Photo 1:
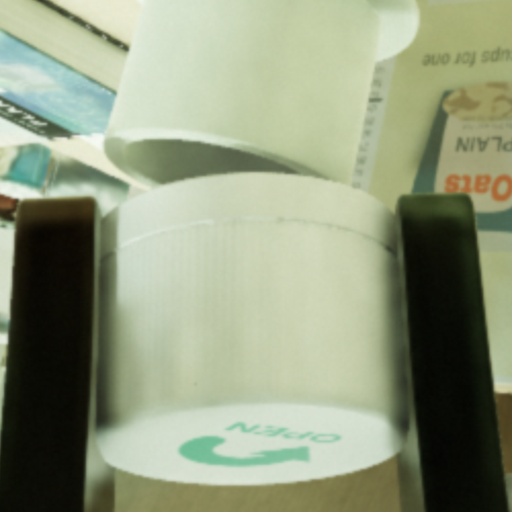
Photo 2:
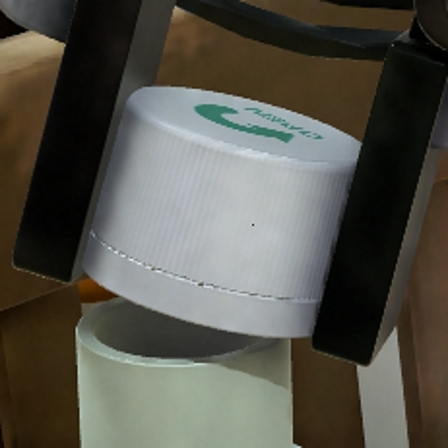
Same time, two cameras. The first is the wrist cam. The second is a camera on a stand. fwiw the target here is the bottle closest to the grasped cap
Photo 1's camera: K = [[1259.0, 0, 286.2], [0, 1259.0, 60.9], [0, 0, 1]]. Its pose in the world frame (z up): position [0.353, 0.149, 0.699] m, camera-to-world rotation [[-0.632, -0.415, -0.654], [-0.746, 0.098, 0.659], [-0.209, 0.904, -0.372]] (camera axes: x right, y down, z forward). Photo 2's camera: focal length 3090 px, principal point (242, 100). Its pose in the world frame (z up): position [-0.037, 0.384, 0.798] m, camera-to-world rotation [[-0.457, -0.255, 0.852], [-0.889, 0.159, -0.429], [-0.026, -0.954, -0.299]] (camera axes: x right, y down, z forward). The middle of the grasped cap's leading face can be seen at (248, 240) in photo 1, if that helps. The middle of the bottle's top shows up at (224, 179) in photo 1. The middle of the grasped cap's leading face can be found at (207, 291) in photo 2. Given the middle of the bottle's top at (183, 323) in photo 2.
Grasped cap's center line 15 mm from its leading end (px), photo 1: (251, 387)
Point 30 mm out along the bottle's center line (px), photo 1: (149, 486)
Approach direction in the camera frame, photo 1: [0.21, -0.90, 0.37]
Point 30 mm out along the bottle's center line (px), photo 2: (174, 80)
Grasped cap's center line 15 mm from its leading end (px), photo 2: (238, 170)
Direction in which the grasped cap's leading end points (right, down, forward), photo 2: [-0.25, 0.95, 0.19]
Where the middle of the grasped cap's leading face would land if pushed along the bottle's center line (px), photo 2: (208, 332)
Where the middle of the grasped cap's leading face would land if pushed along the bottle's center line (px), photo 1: (259, 192)
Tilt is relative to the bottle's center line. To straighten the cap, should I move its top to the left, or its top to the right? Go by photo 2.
Top to the left
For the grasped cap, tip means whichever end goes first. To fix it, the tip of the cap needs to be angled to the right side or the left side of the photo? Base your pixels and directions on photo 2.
It needs to be angled to the right side.
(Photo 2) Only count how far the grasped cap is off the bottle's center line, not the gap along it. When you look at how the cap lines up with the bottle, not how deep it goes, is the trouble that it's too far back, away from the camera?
No
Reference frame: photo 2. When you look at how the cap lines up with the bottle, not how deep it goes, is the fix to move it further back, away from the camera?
Yes
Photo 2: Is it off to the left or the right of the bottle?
right
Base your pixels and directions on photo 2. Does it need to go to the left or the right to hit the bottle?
left
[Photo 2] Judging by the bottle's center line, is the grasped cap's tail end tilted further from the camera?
Yes
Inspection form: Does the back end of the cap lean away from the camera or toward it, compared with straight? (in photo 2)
The back end leans 6° away from the camera.
